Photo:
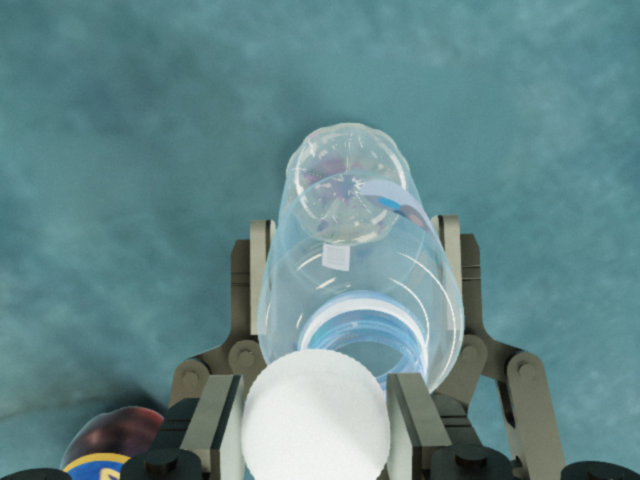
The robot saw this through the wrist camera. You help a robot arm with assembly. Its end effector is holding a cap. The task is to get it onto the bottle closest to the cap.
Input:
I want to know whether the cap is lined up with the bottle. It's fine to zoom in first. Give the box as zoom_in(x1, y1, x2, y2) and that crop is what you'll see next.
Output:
zoom_in(170, 110, 540, 480)
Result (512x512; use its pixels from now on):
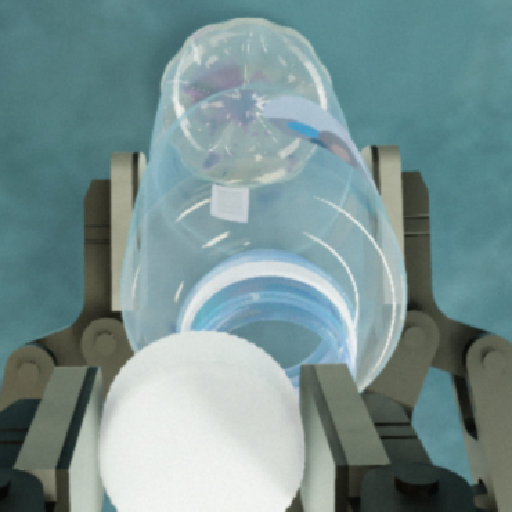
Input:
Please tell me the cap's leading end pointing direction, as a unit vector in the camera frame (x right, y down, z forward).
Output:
[0.00, -0.21, 0.98]
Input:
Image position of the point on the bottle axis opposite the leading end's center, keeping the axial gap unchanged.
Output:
(273, 414)
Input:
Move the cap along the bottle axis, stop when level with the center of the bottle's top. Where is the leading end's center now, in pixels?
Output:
(202, 393)
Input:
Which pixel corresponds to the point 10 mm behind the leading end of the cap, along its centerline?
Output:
(201, 453)
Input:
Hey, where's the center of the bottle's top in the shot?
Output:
(271, 385)
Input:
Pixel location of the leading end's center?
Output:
(201, 423)
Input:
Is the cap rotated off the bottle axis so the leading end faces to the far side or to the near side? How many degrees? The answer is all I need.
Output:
Far side, 8 degrees
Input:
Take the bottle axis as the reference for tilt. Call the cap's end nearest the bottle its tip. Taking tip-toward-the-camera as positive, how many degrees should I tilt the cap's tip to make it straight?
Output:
8 degrees
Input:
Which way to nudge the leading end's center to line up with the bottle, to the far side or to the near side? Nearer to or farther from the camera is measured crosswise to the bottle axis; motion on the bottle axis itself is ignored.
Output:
Near side
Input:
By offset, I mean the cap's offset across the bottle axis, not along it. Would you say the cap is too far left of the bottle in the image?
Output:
Yes
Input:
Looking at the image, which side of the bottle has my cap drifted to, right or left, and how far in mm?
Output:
Left, 11.5 mm
